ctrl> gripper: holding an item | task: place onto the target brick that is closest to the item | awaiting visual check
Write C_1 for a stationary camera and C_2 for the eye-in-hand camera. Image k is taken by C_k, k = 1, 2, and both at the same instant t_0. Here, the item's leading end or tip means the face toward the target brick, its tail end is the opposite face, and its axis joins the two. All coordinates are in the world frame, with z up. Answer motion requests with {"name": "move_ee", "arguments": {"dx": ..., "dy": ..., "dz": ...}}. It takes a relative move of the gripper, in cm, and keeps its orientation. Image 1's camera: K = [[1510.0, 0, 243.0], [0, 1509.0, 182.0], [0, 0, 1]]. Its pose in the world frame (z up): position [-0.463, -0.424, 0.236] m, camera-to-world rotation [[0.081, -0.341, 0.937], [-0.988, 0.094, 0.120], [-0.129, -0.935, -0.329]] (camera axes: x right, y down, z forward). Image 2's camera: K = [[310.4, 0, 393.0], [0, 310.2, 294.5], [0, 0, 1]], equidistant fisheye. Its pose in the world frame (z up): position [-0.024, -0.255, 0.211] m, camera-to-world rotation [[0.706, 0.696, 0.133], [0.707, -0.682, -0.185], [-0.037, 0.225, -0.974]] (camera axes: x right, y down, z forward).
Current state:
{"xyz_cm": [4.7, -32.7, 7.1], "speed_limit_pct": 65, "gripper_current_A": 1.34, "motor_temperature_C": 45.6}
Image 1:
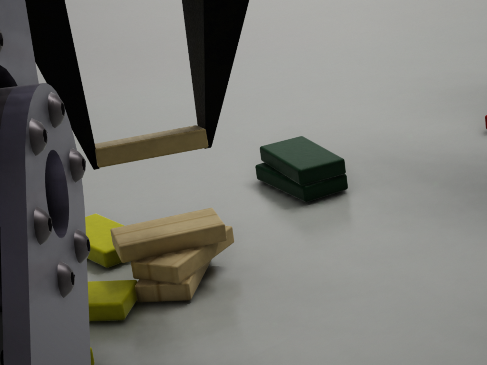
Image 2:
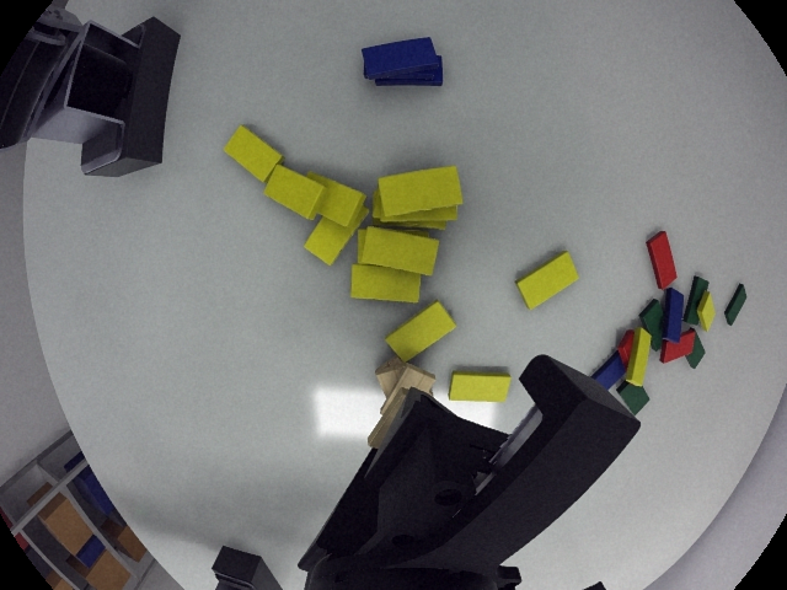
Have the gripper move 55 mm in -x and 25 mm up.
{"name": "move_ee", "arguments": {"dx": -5.5, "dy": 0.0, "dz": 2.5}}
